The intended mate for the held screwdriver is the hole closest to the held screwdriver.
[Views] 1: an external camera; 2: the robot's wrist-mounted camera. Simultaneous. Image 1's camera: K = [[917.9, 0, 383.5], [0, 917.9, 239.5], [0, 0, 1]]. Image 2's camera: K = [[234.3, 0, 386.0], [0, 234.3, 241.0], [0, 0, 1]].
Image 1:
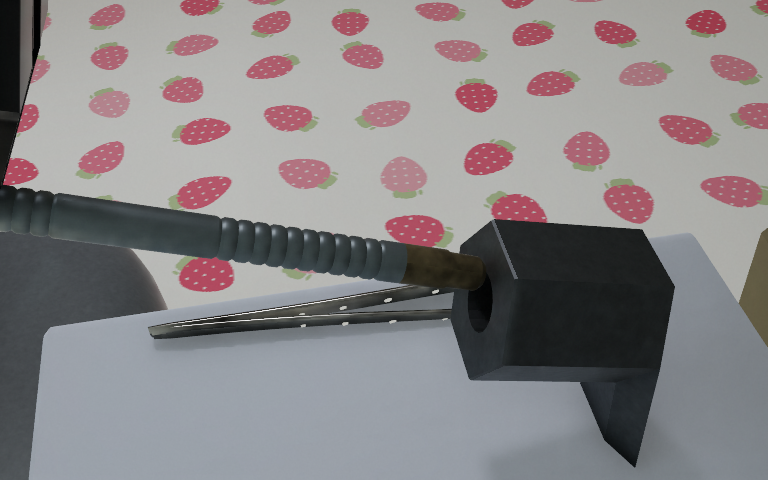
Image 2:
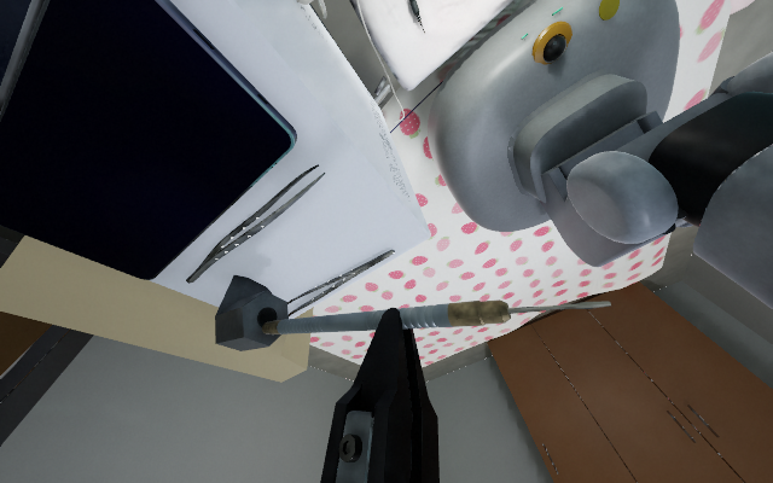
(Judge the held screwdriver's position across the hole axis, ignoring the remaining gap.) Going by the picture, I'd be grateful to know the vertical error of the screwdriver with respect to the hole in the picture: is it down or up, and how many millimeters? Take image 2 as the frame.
Down, 6.1 mm

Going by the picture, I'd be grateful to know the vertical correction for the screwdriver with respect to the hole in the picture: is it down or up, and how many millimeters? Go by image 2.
Up, 6.1 mm

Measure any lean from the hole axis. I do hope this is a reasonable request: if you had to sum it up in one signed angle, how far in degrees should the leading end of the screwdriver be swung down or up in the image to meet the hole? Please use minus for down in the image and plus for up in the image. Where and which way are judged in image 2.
-4.8°

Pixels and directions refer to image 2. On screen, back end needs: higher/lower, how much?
Higher, 4.8°

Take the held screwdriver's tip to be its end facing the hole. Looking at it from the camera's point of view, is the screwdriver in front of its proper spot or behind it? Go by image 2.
front

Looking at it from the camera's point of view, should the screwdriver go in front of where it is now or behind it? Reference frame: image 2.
behind

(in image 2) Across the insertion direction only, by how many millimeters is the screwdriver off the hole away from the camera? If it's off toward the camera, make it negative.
-2.2 mm
